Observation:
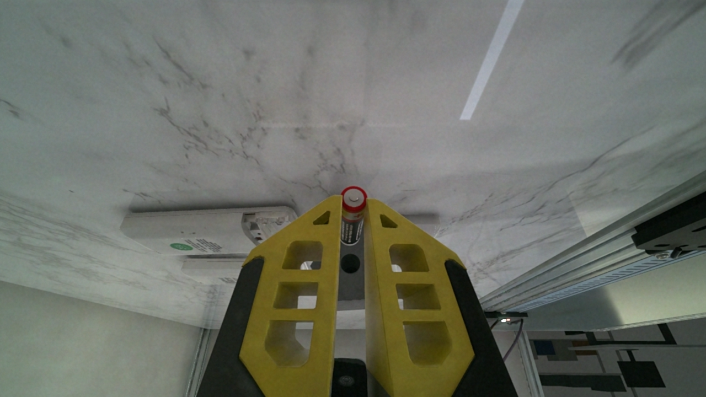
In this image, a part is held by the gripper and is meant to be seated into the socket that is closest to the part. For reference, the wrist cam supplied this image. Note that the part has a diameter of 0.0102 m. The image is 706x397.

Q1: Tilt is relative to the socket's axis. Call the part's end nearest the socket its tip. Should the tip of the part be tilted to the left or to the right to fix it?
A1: The tip should be tilted to the right.

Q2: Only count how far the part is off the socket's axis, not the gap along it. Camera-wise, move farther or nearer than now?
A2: Nearer

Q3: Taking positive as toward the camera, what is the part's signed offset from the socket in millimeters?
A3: -3 mm

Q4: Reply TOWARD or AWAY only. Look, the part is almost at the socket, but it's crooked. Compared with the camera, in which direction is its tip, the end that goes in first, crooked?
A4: AWAY
